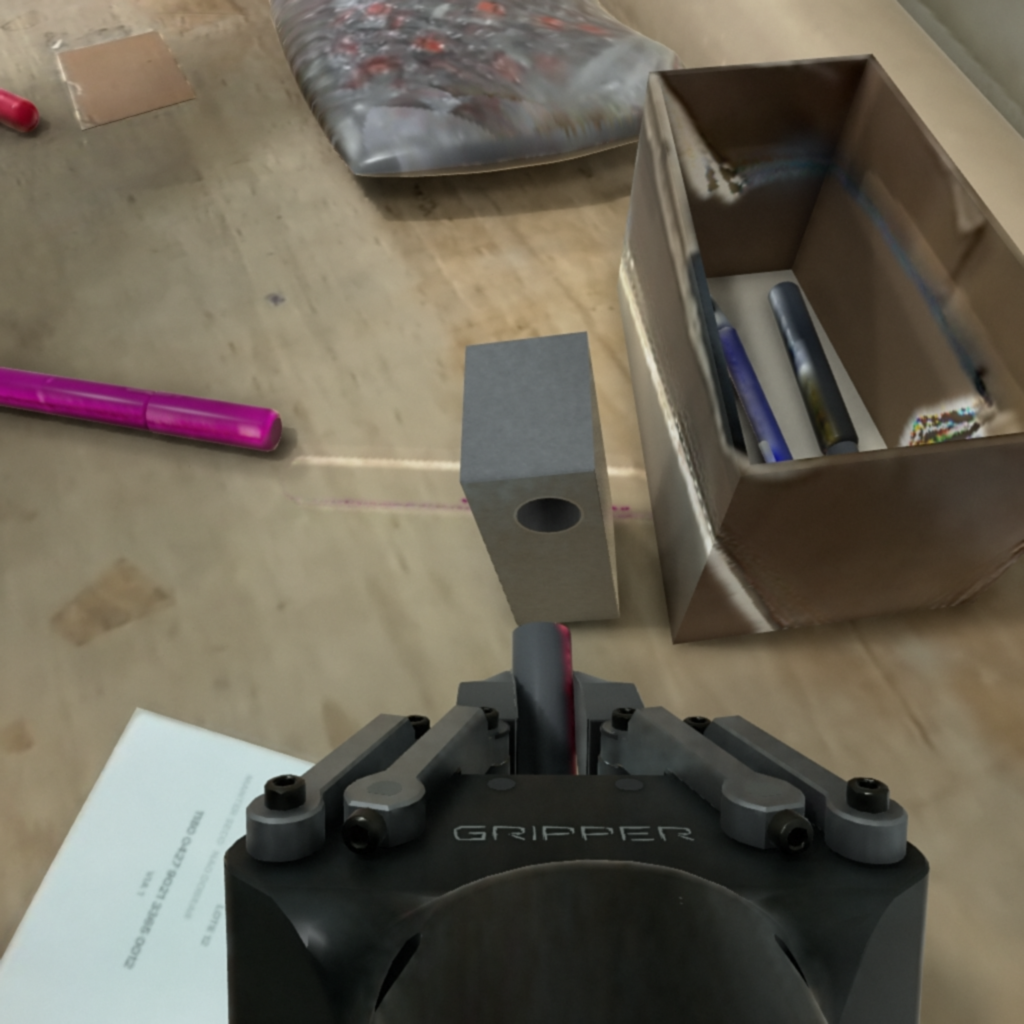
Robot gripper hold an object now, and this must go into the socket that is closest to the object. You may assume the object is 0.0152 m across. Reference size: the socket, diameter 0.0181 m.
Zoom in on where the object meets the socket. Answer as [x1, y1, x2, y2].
[240, 400, 700, 860]
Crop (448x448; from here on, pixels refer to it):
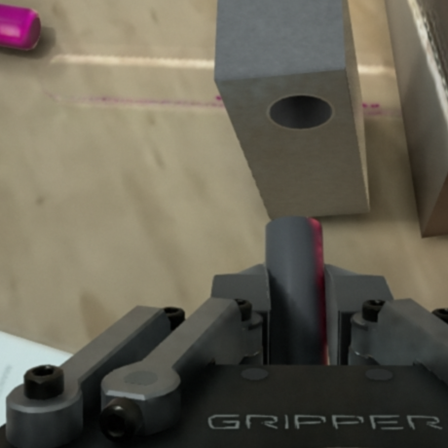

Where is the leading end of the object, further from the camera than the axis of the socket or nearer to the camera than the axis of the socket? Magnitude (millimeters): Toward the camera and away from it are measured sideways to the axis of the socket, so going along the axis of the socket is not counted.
0.0 mm

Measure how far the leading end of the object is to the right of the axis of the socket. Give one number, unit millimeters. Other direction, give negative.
-2.5

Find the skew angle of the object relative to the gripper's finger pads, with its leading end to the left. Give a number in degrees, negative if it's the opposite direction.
0
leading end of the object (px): (293, 228)
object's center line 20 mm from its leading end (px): (295, 301)
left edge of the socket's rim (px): (268, 113)
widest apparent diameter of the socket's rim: 63 px
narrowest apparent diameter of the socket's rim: 34 px
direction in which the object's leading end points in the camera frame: [0.00, -0.83, 0.55]
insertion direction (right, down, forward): [0.01, -0.84, 0.54]

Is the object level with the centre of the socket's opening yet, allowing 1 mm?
no
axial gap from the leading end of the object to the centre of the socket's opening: 36.4 mm
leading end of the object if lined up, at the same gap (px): (303, 228)
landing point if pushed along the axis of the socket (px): (291, 112)
